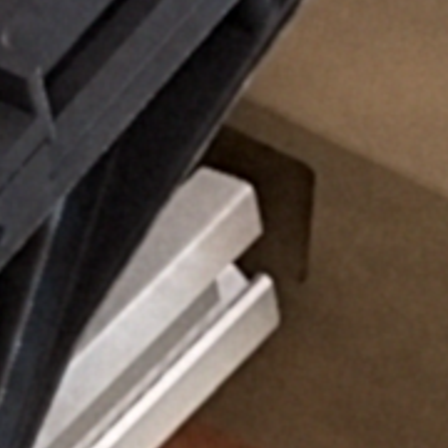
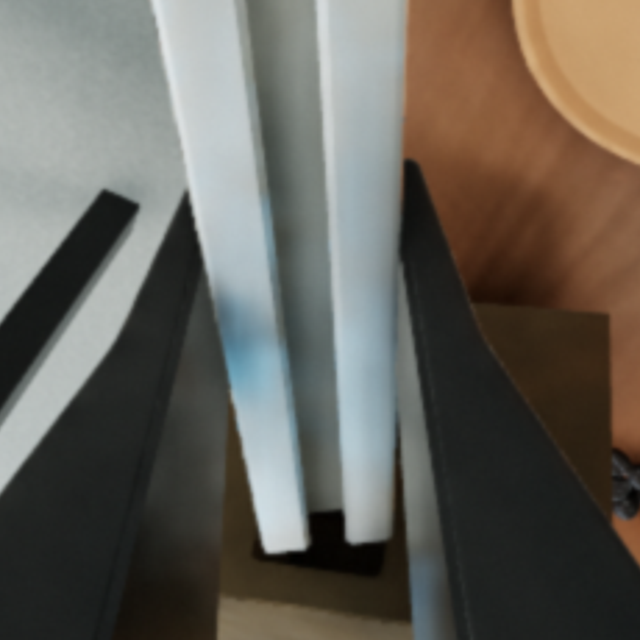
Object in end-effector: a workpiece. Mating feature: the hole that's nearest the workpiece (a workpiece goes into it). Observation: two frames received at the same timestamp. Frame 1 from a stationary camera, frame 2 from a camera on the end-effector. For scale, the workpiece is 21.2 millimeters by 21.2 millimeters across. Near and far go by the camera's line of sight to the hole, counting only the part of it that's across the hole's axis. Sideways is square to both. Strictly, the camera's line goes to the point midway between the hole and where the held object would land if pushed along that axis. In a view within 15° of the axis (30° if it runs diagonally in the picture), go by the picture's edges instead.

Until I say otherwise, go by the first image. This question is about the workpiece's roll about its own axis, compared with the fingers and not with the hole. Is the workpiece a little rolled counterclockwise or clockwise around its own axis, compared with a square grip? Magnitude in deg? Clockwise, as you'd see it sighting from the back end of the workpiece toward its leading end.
counterclockwise, 6°
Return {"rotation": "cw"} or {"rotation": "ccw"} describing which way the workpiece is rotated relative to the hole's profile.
{"rotation": "ccw"}
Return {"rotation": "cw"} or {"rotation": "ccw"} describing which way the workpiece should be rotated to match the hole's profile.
{"rotation": "cw"}
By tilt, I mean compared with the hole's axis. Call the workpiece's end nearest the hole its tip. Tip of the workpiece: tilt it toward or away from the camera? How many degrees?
Toward, 2°
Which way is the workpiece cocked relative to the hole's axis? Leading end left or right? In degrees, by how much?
right, 7°
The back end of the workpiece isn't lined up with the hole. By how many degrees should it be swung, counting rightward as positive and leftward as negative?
+7°
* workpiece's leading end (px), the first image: [191, 230]
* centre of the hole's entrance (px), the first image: [226, 186]
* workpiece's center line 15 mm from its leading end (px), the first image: [112, 308]
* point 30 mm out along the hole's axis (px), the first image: [88, 368]
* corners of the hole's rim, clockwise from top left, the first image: [144, 84], [316, 168], [306, 287], [139, 203]
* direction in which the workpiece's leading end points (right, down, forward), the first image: [0.60, -0.59, 0.54]
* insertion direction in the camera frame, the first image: [0.52, -0.68, 0.52]
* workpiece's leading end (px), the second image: [322, 483]
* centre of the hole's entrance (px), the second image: [327, 506]
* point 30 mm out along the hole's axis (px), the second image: [304, 404]
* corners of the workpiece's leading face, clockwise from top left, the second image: [257, 432], [377, 419], [394, 539], [262, 554]
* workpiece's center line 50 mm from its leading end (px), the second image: [307, 312]
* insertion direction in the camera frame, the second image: [0.11, 0.76, 0.64]
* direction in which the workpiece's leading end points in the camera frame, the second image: [0.03, 0.70, 0.71]
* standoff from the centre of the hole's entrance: 7.5 mm
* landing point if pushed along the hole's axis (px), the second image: [328, 506]
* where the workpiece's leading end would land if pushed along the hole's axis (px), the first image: [225, 185]
